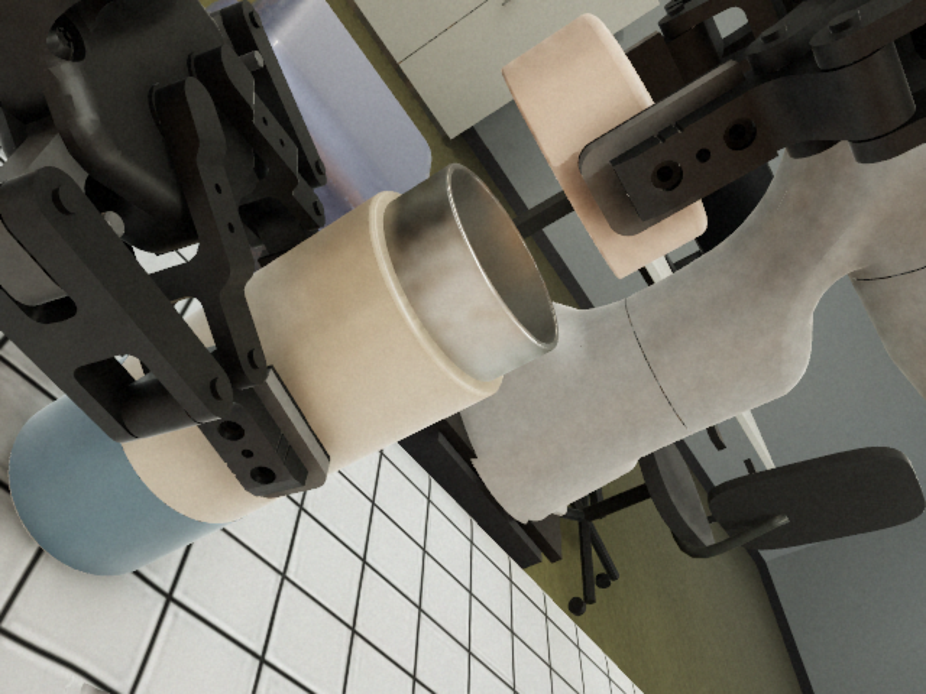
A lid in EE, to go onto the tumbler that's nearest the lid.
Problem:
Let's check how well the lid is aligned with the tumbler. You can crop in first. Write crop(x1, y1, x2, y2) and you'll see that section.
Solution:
crop(260, 0, 770, 510)
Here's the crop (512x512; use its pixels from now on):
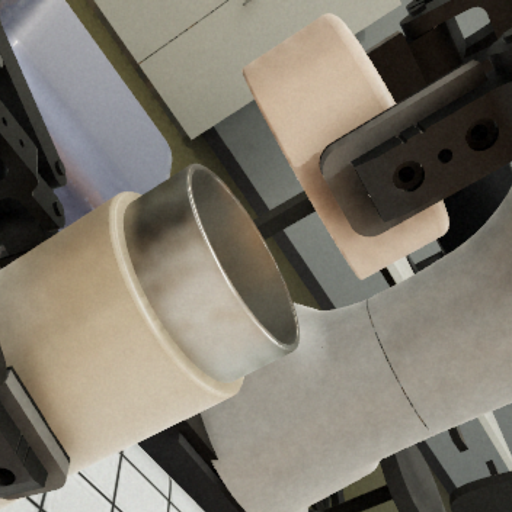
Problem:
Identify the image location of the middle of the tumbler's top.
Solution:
[248, 255]
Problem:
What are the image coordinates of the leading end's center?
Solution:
[302, 176]
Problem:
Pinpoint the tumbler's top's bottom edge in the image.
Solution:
[299, 347]
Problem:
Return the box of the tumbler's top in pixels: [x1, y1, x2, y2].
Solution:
[187, 162, 301, 350]
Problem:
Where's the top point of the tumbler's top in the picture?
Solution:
[194, 161]
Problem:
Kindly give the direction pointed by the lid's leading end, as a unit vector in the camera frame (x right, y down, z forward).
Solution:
[-0.84, 0.47, 0.26]
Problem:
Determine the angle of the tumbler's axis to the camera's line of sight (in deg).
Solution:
76 degrees
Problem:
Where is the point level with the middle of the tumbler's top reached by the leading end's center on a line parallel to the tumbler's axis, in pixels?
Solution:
[235, 216]
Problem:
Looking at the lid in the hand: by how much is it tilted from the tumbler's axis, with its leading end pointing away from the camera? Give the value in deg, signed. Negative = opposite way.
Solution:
-5
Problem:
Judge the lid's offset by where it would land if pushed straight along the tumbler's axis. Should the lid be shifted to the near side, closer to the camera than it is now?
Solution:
Yes
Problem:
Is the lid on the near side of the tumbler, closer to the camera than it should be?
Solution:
No
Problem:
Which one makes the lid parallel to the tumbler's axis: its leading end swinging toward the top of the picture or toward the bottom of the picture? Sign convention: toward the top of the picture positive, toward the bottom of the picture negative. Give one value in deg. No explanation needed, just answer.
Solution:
+1
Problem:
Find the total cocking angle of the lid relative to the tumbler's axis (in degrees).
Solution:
5 degrees
